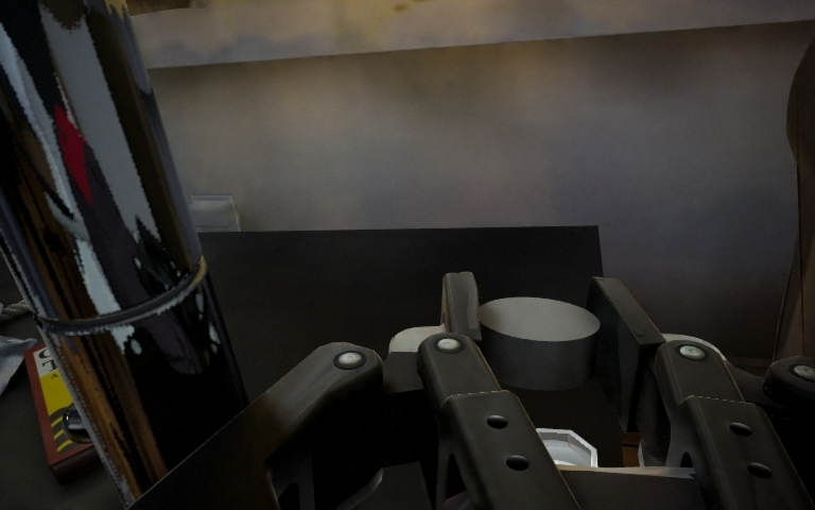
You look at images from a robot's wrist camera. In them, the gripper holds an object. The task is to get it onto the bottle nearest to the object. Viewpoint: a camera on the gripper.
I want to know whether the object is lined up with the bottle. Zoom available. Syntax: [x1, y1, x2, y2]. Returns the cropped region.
[400, 190, 720, 510]
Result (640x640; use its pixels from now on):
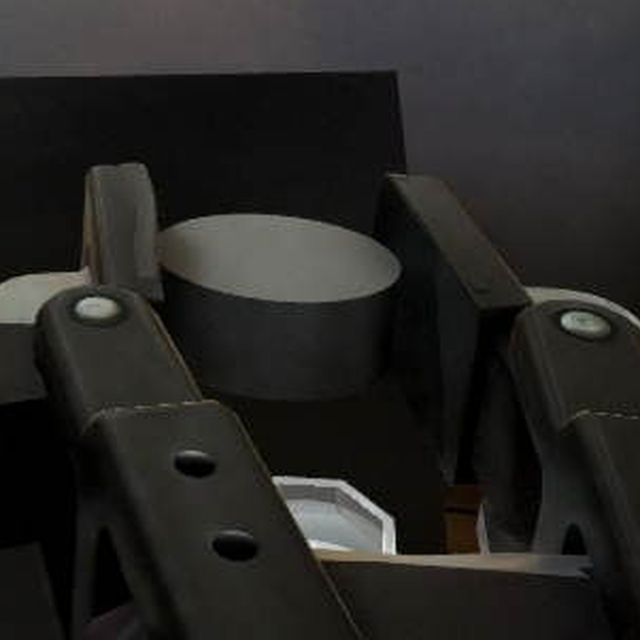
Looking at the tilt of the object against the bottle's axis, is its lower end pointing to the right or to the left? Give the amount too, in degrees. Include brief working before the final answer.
Lower end at [267, 344]
10 mm back along its center line: [273, 269]
If it were straight, that would be at [264, 279]
The difference has a component of 8.7 px to the right
At about 8.42 px/mm, that's 8.7 / 8.42 = 1.0 mm
Its rear end leans asin(1.0 / 10) = 6° that way, so its lower end points to the left
Answer: left, 6°
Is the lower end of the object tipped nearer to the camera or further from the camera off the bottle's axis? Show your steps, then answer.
If it were straight, the object would be seen about 51° from end-on
It's seen about 66° from end-on
Its rear end leans 66 - 51 = 15° further from the camera, so its lower end points nearer to the camera
Answer: nearer
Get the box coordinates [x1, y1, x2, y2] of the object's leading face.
[147, 298, 389, 400]
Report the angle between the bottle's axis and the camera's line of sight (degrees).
43°
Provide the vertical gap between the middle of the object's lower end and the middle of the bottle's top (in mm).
33.7 mm
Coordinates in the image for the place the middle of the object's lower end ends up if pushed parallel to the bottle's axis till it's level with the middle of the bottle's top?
[274, 539]
